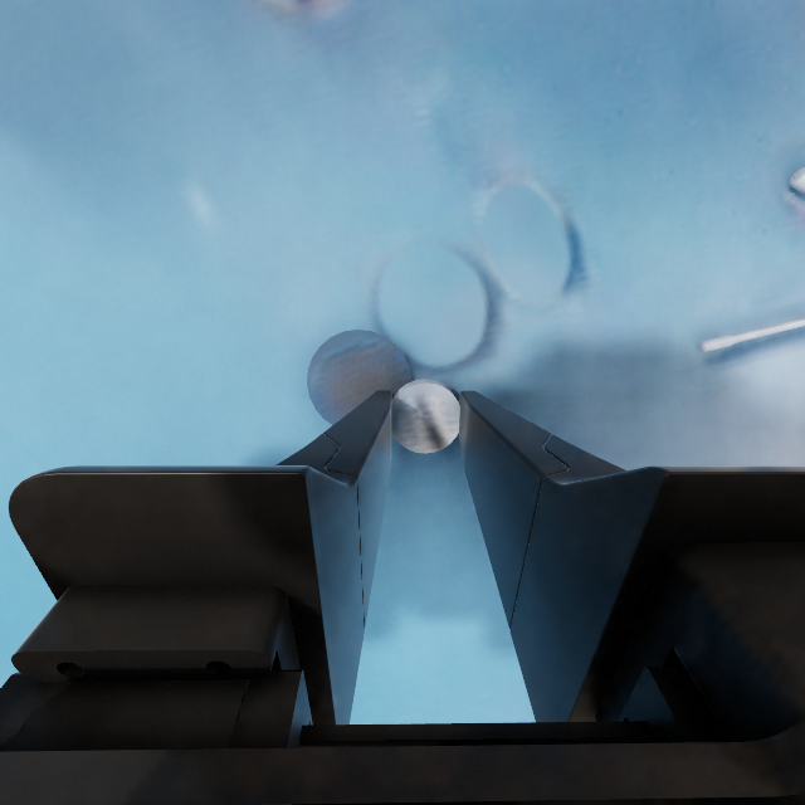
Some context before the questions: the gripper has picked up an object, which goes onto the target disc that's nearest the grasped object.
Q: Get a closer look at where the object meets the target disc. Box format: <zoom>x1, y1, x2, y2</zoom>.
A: <zoom>210, 160, 640, 590</zoom>
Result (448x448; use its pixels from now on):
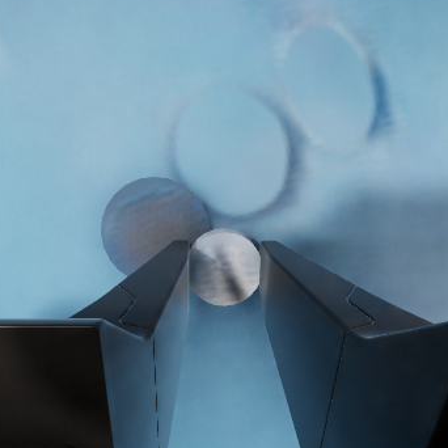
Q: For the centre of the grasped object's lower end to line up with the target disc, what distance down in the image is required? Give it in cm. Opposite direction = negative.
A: -0.88
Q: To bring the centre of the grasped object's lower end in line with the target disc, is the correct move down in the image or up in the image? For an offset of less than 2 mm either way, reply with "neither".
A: up
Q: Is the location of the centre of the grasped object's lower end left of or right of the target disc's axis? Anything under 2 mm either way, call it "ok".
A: right
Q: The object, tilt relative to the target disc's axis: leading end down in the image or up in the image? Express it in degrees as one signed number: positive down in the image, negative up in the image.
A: -3
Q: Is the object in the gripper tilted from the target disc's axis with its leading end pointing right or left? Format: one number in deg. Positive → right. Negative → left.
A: 1
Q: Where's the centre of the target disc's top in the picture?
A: [155, 231]
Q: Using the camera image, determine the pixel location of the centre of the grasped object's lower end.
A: [222, 264]
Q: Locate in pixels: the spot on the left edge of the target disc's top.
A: [100, 232]
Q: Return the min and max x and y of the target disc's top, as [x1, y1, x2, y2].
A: [101, 177, 209, 284]
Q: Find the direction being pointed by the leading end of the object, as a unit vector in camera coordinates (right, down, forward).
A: [-0.02, -0.23, 0.97]
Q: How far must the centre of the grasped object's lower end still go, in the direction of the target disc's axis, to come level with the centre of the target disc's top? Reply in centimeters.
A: Can't tell exactly when looking along the axis: about 0.00 to 0.40 cm. A side view would settle it.
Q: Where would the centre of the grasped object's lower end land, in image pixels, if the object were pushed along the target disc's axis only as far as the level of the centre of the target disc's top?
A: [222, 262]
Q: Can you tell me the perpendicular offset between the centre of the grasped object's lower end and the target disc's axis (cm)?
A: 2.05 cm
